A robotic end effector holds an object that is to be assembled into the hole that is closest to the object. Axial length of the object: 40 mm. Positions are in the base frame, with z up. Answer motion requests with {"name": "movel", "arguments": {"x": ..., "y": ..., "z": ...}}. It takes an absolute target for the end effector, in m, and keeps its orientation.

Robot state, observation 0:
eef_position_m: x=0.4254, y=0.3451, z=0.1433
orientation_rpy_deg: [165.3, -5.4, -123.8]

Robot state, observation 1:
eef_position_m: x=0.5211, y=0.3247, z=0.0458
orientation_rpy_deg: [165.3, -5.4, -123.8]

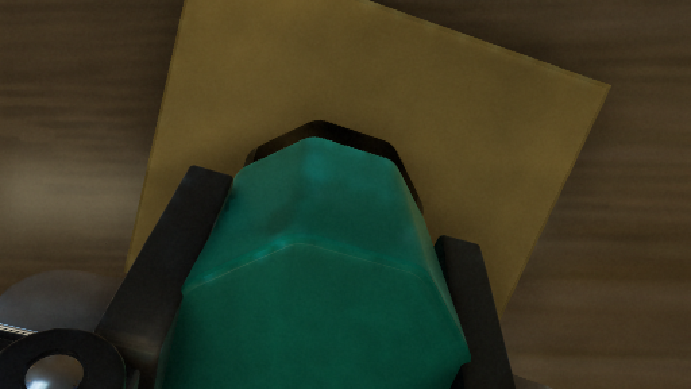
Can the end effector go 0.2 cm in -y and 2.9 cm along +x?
{"name": "movel", "arguments": {"x": 0.5501, "y": 0.3227, "z": 0.0458}}
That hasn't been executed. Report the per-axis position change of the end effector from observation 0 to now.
x=0.0957, y=-0.0204, z=-0.0975
